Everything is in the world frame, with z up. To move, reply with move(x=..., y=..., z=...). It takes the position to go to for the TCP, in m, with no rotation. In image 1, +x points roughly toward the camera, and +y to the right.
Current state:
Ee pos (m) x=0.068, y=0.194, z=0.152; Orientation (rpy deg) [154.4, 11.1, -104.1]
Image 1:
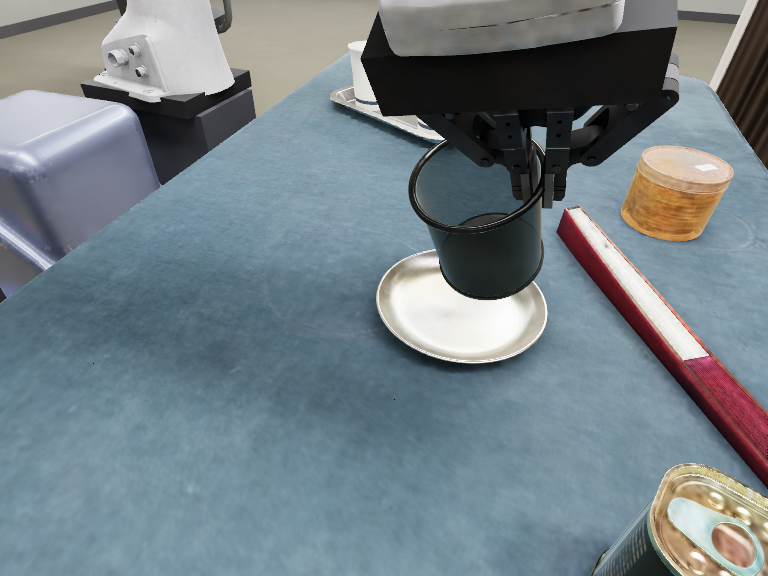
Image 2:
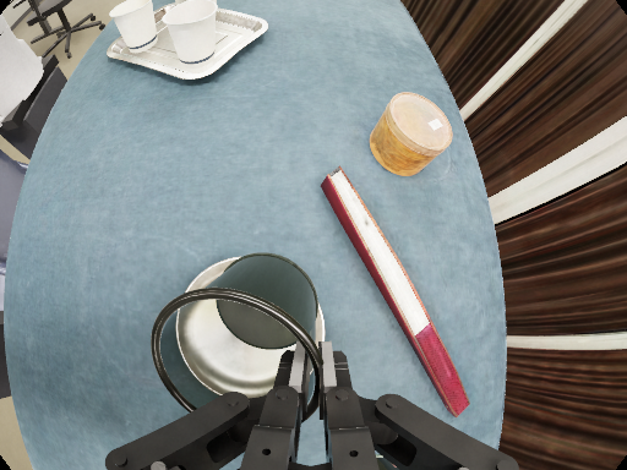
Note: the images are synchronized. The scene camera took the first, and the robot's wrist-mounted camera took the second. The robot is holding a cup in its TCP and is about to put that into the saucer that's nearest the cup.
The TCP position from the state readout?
x=0.068, y=0.194, z=0.152
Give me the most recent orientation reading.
[154.4, 11.1, -104.1]
